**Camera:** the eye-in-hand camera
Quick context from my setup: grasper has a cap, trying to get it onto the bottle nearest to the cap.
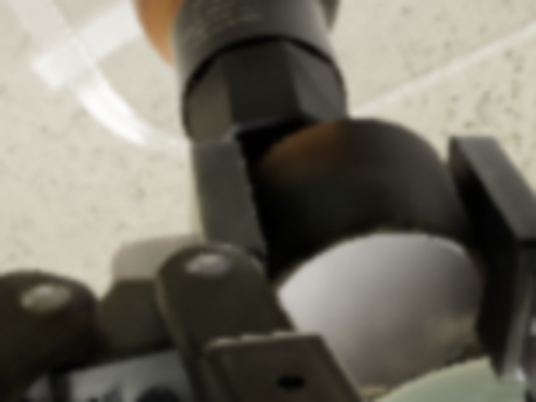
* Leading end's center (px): (344, 205)
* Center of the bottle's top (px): (281, 183)
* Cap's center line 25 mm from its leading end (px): (374, 319)
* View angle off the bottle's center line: 38.6 degrees
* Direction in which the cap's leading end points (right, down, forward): [-0.04, -0.56, 0.83]
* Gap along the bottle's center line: 9 mm
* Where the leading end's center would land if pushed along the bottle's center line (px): (334, 169)
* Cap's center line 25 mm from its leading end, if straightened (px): (375, 319)
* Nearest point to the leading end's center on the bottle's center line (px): (289, 220)

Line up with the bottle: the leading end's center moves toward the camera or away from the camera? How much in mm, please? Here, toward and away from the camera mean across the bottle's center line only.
0 mm

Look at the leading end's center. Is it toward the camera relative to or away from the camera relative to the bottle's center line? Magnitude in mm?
0 mm
